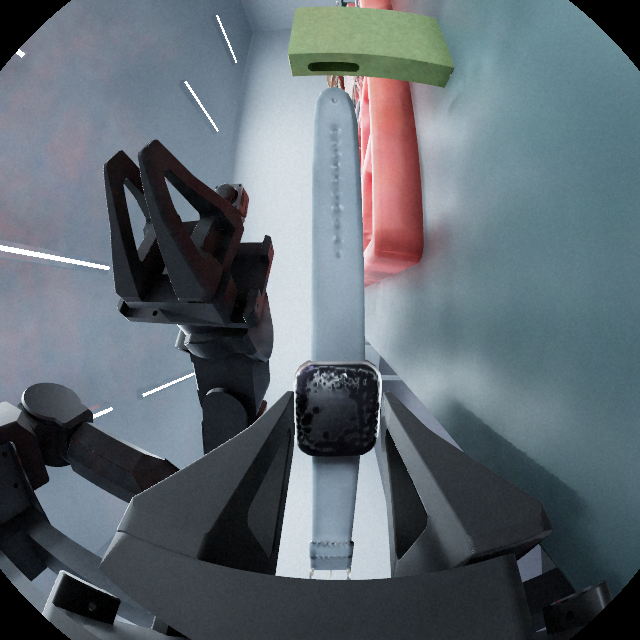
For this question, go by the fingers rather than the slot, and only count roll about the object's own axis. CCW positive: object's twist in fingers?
-3°

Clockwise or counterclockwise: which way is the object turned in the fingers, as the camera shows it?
clockwise

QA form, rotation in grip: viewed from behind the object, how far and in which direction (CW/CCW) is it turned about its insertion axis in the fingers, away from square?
3° CW

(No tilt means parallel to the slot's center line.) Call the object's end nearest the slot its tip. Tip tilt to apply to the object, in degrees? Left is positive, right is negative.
-2°

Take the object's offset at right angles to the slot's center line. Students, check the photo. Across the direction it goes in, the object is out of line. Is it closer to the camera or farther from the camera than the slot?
Farther
